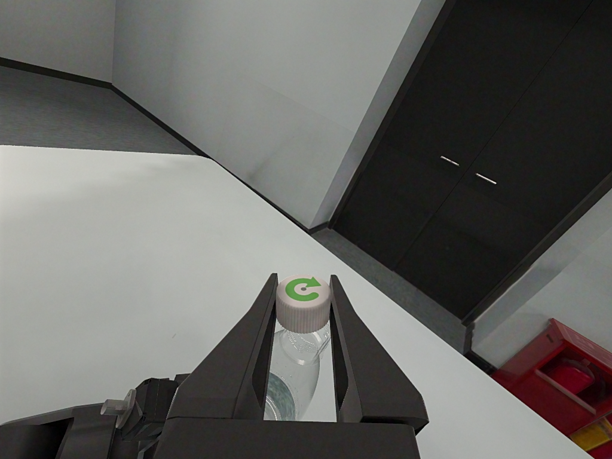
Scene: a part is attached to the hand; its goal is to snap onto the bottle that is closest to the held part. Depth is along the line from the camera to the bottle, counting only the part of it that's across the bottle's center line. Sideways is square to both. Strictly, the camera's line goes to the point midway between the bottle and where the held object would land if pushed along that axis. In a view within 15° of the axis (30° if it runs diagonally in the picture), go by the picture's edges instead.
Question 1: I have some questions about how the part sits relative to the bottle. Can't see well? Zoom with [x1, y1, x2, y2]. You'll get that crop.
[210, 250, 340, 380]
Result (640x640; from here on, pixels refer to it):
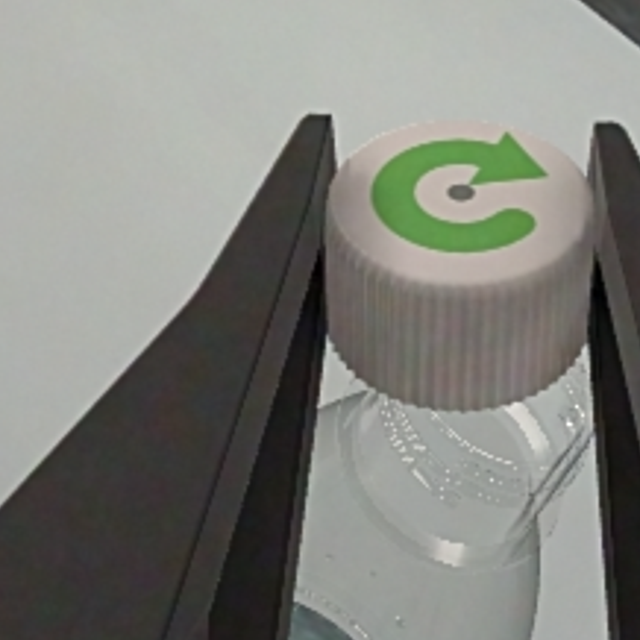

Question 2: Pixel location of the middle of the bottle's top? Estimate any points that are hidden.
x=501, y=372

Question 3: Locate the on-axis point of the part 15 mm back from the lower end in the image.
x=460, y=206

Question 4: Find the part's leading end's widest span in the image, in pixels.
266 px

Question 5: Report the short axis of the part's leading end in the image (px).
191 px

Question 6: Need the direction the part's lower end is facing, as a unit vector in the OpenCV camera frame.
[-0.03, 0.91, 0.42]

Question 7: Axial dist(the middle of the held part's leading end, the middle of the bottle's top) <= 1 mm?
no

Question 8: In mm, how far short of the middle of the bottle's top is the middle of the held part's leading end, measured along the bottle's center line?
13 mm

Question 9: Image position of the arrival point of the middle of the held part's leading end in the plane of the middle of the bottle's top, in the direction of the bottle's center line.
x=416, y=379

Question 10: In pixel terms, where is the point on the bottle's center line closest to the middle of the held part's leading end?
x=544, y=304

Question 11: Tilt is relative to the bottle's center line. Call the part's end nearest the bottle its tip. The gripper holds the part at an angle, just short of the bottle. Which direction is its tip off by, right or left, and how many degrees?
Right, 21 degrees

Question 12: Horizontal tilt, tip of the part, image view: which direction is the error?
Right

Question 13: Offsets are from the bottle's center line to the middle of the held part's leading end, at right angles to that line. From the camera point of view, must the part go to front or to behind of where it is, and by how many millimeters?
To behind, 9 mm

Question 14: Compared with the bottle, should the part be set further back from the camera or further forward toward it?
Further back
